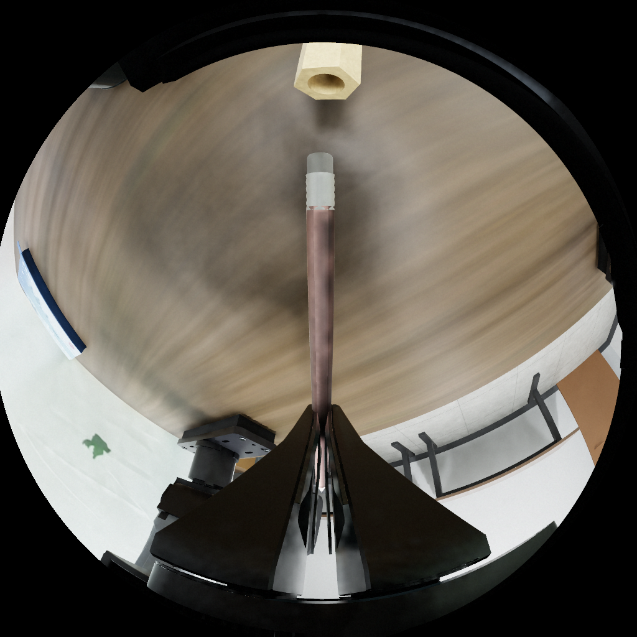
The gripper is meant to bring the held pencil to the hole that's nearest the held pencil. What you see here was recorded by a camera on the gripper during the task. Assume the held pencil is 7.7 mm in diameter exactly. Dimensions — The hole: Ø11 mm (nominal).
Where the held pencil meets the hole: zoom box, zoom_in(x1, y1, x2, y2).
zoom_in(260, 40, 490, 270)
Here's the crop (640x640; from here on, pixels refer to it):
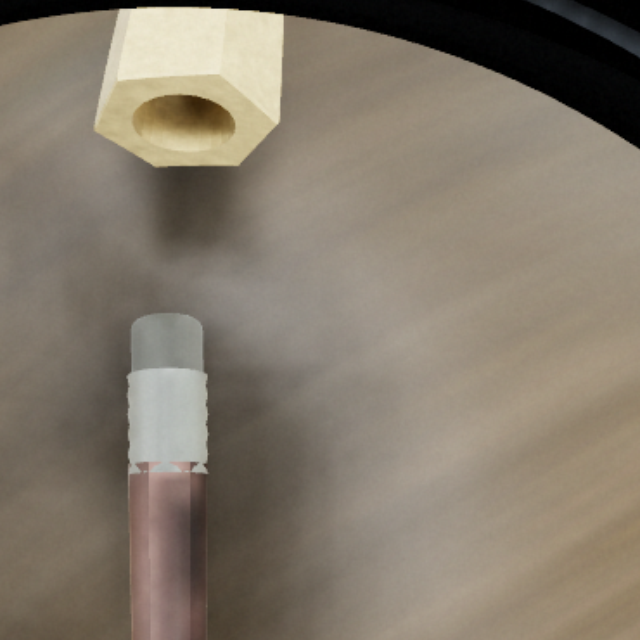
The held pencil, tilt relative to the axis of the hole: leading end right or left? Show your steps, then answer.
Leading end at x=166, y=319
30 mm back along its center line: x=169, y=611
If it were straight, that would be at x=138, y=614
The difference has a component of 31.5 px right
At about 10.17 px/mm, that's 31.5 / 10.17 = 3.1 mm
Its tail end leans asin(3.1 / 30) = 6° that way, so its leading end points left
So: left
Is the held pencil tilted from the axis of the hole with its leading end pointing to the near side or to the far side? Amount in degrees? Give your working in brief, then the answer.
If it were straight, the held pencil would be seen about 67° from end-on
It's seen about 73° from end-on
Its tail end leans 73 - 67 = 6° to the far side, so its leading end points to the near side
So: 6 degrees to the near side
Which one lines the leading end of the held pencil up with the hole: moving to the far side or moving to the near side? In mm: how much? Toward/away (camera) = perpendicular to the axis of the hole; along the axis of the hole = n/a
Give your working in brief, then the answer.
Leading end at x=166, y=319, hole at x=183, y=124
Gap along the axis ≈ 26.9 mm
Pushed straight in, it lands at x=189, y=124
Its miss has a component of 0.5 px to the near side
Scale that way ≈ 5.13 px/mm
Offset = 0.5 / 5.13 = 0.1 mm
So: 0.1 mm to the far side
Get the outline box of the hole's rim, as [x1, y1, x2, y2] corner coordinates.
[132, 94, 235, 151]
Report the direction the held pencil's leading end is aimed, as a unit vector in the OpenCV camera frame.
[-0.01, -0.91, -0.42]
